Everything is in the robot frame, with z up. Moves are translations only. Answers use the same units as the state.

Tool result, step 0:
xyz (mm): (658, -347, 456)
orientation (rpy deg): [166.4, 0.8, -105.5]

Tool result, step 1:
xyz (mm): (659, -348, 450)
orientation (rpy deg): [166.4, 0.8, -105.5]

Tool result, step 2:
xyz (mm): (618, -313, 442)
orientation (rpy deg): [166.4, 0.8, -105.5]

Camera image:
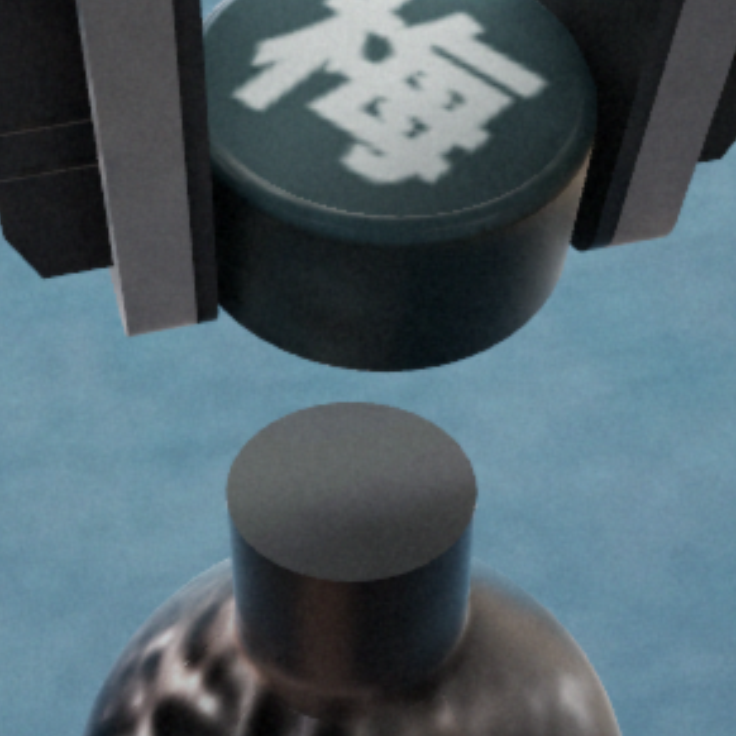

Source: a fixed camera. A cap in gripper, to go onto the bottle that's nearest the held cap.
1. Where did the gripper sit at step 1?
(659, -348, 450)

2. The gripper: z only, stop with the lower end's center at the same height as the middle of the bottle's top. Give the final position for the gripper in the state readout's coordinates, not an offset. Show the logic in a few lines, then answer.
Now at (618, -313, 442)
Move by (0, 0, -35)
x: 618 + 0 = 618
y: -313 + 0 = -313
z: 442 - 35 = 407
Final answer: (618, -313, 407)
